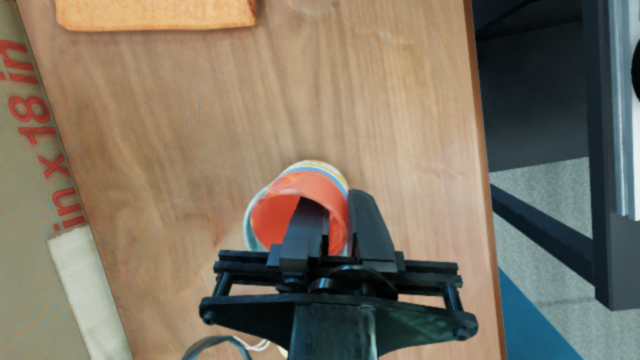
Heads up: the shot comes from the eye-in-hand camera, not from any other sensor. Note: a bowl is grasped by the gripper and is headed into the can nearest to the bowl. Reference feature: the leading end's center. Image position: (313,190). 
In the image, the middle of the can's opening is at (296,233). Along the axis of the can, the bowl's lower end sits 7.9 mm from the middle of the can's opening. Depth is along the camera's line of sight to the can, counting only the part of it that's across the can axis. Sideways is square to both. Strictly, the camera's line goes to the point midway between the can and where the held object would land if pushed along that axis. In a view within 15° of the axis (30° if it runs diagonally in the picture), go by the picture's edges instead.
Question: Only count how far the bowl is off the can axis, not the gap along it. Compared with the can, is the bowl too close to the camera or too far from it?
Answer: Too close
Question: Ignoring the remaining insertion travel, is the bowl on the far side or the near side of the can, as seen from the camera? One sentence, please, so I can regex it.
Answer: It is on the near side.
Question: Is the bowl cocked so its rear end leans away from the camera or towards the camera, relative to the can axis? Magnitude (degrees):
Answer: Away, 24.7 degrees
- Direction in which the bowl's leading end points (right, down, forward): [0.22, -0.57, 0.79]
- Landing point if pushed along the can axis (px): (314,187)
